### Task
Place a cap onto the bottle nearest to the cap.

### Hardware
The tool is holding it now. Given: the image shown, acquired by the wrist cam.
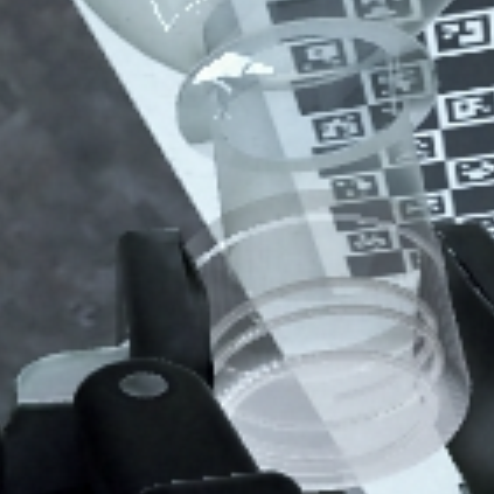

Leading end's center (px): x=305, y=277
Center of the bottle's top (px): x=308, y=116
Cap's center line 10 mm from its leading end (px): x=317, y=350
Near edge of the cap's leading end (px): x=290, y=191
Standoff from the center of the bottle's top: 19.9 mm
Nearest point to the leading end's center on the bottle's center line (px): x=331, y=265
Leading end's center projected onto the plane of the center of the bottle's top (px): x=283, y=129

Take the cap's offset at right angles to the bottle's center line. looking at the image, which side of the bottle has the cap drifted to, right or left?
left

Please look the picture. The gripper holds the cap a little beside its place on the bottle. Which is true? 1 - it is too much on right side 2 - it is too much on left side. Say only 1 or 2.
2

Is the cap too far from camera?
Yes

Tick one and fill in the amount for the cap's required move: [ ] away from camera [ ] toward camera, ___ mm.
Toward camera, 2.2 mm

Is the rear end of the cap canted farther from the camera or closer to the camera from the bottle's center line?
Closer
